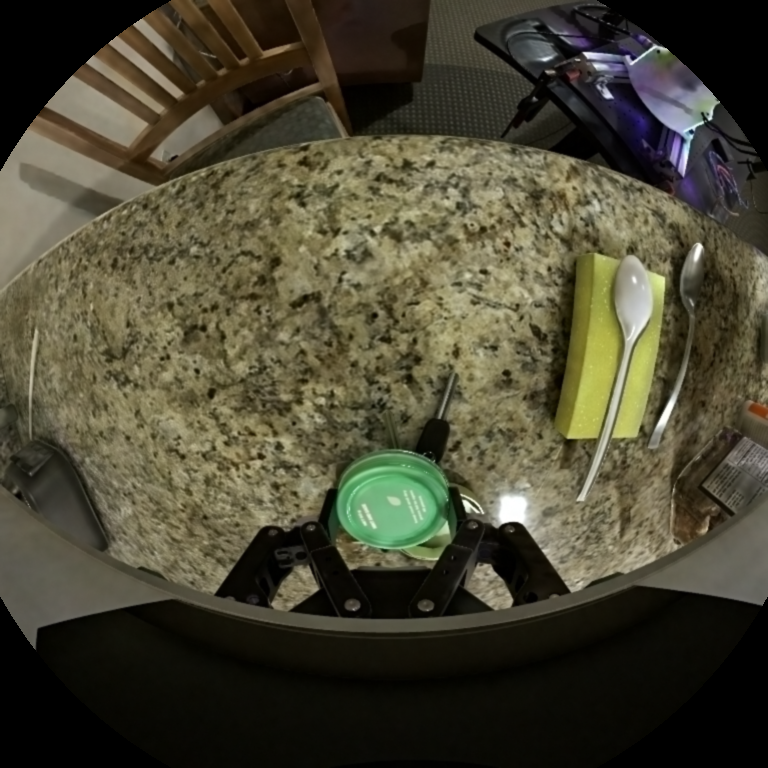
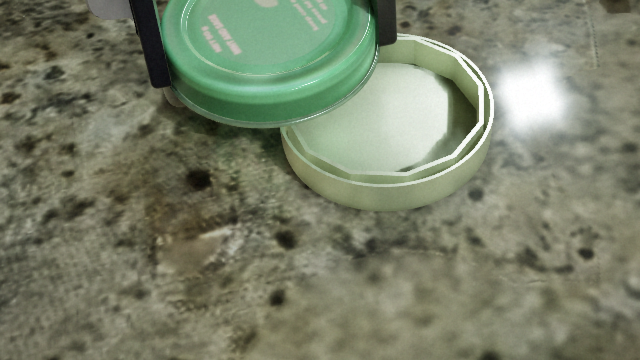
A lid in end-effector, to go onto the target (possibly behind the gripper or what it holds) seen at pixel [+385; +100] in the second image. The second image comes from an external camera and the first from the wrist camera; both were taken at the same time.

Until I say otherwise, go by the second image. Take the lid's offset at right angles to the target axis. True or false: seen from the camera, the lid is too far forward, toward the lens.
False
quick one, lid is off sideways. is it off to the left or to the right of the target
to the left
